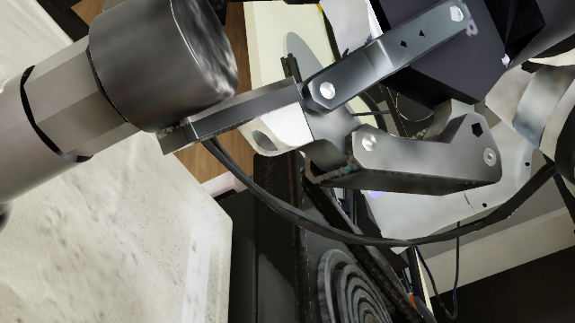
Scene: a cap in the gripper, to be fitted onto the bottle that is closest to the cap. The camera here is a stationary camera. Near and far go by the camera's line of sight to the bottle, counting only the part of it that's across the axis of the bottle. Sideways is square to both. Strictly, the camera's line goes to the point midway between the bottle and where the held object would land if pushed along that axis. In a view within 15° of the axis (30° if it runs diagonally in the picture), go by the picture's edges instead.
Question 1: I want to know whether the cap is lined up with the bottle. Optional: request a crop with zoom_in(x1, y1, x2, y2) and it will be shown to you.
zoom_in(50, 0, 260, 210)
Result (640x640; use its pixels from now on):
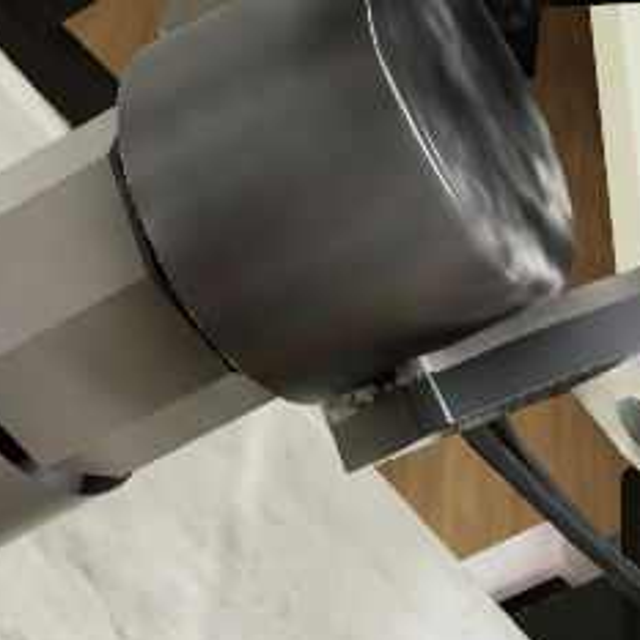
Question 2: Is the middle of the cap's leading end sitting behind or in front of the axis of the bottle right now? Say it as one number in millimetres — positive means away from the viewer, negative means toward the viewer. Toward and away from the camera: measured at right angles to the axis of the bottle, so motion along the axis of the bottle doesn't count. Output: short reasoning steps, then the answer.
Leading end at (239, 227), bottle at (220, 241)
Gap along the axis ≈ 4.0 mm
Pushed straight on, it lands at (202, 247)
Its miss has a component of 19.2 px toward the viewer
Scale that way ≈ 5.28 px/mm
Offset = 19.2 / 5.28 = 3.6 mm
Final answer: -3.6
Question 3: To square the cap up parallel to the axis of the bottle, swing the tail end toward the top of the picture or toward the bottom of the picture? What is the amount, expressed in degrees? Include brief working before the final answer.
Leading end at (239, 227)
20 mm back along its center line: (440, 132)
If it were straight, that would be at (433, 122)
The difference has a component of 11.6 px toward the bottom of the picture
At about 12.4 px/mm, that's 11.6 / 12.4 = 0.9 mm
Its tail end leans asin(0.9 / 20) = 3° that way, so its leading end points toward the top of the picture
Final answer: up, 3°
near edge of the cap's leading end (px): (157, 271)
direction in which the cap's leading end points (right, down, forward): [-0.89, 0.36, 0.27]
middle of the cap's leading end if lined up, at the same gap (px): (257, 221)
